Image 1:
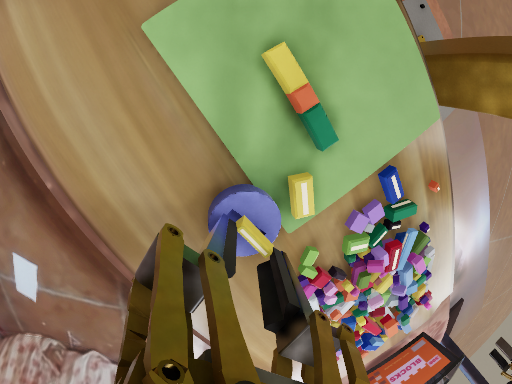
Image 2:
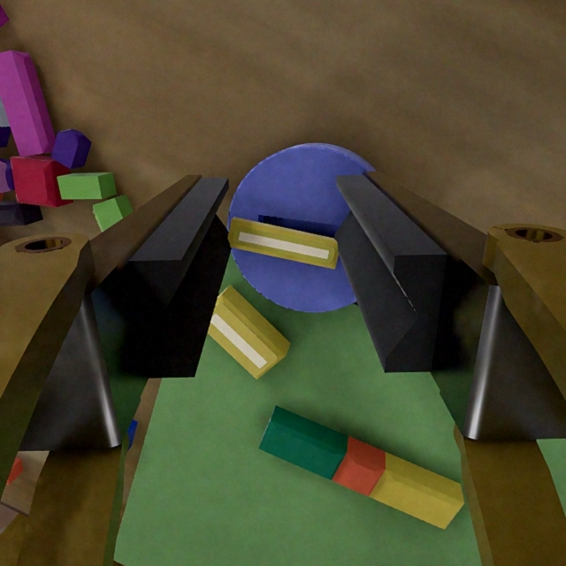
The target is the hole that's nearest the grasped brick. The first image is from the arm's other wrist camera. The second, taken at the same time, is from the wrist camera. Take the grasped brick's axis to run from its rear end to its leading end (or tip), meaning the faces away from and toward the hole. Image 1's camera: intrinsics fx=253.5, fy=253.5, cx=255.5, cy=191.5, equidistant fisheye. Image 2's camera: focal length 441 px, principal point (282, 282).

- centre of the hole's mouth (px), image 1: (245, 226)
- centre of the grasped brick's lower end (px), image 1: (255, 233)
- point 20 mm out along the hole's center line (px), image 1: (251, 240)
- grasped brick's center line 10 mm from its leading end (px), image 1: (254, 241)
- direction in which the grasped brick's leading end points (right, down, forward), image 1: [0.06, -0.35, 0.93]
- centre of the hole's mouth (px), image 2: (308, 235)
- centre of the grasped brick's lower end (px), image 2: (283, 240)
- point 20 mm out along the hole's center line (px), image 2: (298, 254)
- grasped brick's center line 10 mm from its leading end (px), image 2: (283, 244)
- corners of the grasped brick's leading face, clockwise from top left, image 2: (234, 216), (337, 239), (331, 263), (229, 242)
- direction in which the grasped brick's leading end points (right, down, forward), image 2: [-0.02, -0.21, 0.98]
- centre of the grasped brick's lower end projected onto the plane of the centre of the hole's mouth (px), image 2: (286, 235)
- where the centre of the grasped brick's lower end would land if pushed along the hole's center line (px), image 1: (253, 230)

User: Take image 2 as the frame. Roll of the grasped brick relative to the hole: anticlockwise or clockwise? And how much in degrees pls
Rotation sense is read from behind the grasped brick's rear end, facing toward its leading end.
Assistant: clockwise, 6°

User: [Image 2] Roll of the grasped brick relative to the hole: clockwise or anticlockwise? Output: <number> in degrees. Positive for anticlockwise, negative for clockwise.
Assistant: -6

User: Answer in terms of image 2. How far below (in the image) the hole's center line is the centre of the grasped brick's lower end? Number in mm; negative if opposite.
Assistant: 0.5

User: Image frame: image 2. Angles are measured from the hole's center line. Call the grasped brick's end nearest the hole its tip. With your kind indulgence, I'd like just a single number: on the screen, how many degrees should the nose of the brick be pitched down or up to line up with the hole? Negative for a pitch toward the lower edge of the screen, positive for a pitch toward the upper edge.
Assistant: +9°

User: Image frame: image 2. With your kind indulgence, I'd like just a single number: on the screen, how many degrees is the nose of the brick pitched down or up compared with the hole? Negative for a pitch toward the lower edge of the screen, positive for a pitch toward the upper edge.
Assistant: -9°

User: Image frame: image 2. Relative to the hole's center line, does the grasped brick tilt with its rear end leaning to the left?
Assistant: no

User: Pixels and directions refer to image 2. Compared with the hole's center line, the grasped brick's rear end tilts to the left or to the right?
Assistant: right

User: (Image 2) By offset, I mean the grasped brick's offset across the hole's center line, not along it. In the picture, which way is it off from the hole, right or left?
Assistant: left

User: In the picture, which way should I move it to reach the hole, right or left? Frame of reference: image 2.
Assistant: right

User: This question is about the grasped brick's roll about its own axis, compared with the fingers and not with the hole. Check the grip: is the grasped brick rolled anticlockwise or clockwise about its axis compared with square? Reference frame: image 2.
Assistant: clockwise
